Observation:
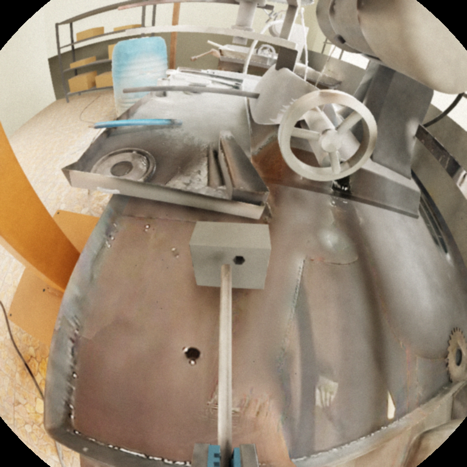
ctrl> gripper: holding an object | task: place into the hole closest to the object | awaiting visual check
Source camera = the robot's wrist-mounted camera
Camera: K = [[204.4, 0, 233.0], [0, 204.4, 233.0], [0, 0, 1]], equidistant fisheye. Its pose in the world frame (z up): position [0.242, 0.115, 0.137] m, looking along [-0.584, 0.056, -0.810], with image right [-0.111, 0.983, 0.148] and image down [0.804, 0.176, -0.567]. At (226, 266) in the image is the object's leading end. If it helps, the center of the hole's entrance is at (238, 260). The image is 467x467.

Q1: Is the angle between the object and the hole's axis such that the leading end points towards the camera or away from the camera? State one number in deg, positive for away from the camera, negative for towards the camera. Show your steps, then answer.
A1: If it were straight, the object would be seen about 48° from end-on
It's seen about 58° from end-on
Its rear end leans 58 - 48 = 10° away from the camera, so its leading end points towards the camera
Answer: -10

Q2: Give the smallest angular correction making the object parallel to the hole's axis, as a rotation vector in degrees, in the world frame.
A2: [2, -10, -6]

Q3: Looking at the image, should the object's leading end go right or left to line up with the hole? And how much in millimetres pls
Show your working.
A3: Leading end at (226, 266), hole at (238, 260)
Gap along the axis ≈ 8.6 mm
Pushed straight in, it lands at (227, 255)
Its miss has a component of 11.5 px left
Scale that way ≈ 1.76 px/mm
Offset = 11.5 / 1.76 = 6.5 mm
Answer: Right, 6.5 mm

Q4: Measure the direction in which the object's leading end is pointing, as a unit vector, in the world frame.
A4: [-0.99, -0.10, -0.10]

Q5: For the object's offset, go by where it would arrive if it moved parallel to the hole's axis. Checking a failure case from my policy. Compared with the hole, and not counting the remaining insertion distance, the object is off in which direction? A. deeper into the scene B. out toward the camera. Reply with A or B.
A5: B

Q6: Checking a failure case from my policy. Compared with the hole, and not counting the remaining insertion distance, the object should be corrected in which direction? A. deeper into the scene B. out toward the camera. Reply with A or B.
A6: A

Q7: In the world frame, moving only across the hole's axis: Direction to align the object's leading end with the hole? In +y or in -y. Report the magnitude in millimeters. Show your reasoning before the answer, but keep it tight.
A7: Move right ≈ 6.5 mm, along [-0.03, 0.99, 0.10]
Move away from the camera ≈ 3.2 mm, along [0.28, 0.11, -0.95]
y: 6.5 × 0.99 + 3.2 × 0.11 = 6.8 mm
Answer: +y, 6.8 mm

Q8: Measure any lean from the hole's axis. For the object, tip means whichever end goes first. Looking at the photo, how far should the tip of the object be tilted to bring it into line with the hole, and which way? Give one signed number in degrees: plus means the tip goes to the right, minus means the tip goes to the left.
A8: 5°

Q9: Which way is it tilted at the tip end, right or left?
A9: left
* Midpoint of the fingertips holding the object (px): (225, 457)
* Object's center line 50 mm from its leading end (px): (225, 363)
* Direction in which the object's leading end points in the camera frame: [0.00, -0.75, 0.66]
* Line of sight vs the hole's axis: 46 degrees
